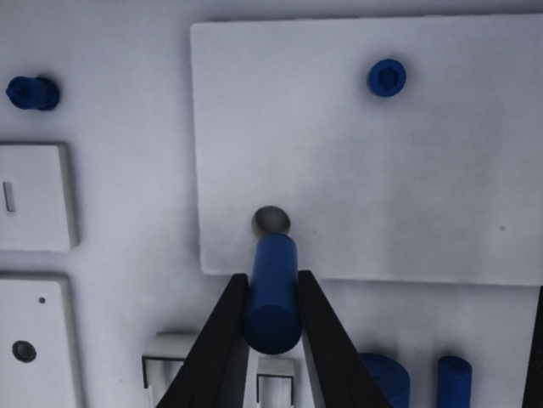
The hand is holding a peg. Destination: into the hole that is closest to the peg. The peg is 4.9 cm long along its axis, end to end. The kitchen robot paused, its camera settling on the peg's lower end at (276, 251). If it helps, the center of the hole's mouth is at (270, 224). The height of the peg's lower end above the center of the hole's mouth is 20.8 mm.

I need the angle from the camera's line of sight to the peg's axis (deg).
26
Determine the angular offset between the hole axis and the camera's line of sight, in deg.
17
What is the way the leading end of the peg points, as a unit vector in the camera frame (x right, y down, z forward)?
[0.04, -0.33, 0.94]
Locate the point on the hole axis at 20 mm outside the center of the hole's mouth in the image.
(265, 239)
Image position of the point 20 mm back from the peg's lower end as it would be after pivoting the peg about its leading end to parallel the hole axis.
(271, 271)
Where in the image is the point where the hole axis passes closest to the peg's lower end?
(265, 239)
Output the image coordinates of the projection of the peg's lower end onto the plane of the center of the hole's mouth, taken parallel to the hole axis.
(280, 235)
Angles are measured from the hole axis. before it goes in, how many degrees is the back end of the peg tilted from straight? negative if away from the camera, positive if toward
-5°
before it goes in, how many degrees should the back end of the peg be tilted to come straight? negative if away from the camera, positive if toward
+5°
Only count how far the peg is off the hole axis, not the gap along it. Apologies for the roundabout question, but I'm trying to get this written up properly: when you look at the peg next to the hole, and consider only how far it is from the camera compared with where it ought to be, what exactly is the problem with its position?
It's too far from the camera
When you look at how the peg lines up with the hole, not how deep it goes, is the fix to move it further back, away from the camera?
No
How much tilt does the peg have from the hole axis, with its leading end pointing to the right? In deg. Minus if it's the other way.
-5
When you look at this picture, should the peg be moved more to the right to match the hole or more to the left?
left
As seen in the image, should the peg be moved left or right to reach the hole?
Left
